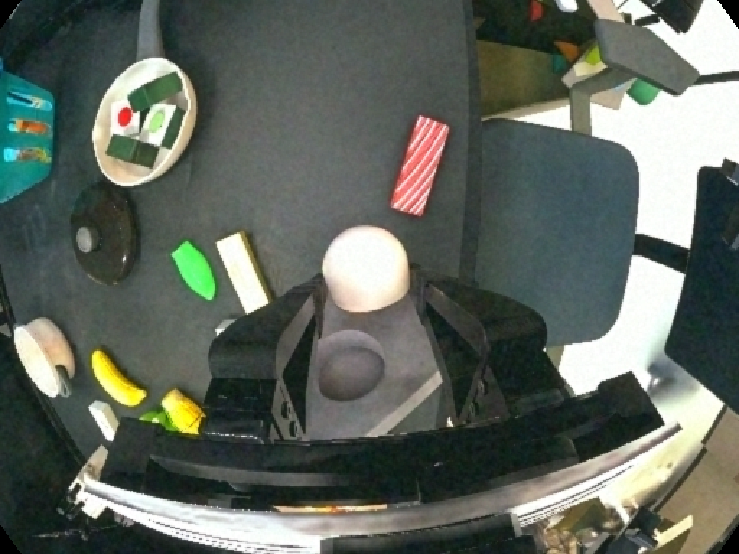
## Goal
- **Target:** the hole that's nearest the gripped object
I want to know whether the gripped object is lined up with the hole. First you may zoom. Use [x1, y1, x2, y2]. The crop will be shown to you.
[240, 240, 520, 520]
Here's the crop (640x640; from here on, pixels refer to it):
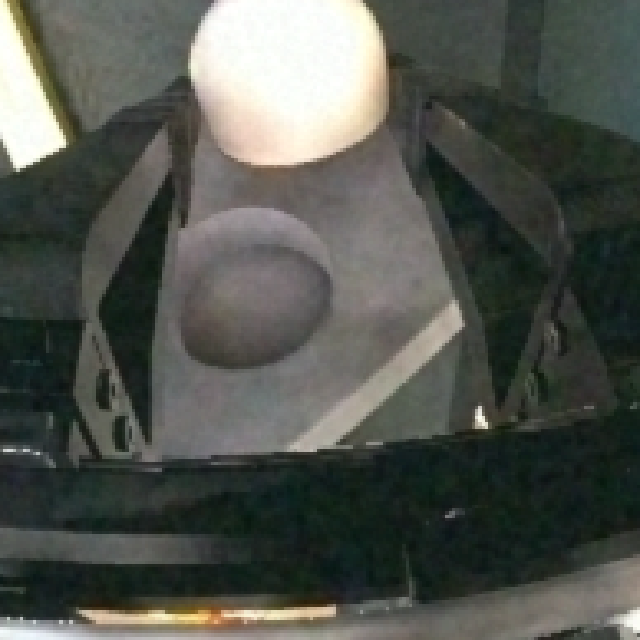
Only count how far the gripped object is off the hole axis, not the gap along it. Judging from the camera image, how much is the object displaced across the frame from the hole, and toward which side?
24 mm toward the right
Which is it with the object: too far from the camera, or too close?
Too far from the camera, 16 mm.
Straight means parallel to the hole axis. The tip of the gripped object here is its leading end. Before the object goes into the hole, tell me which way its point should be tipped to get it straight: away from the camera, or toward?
Away
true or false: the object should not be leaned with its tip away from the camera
false
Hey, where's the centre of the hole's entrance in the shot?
[242, 284]
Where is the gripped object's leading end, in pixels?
[302, 119]
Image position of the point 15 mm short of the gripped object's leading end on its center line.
[286, 54]
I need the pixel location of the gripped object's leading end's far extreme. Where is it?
[282, 85]
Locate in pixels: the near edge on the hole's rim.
[268, 365]
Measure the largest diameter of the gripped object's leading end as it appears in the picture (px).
178
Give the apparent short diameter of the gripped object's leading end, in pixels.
85
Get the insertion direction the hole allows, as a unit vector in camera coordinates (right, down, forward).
[0.15, 0.65, 0.74]
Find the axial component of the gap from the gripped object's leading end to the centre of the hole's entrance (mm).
29
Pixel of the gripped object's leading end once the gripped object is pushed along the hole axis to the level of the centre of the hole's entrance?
[319, 193]
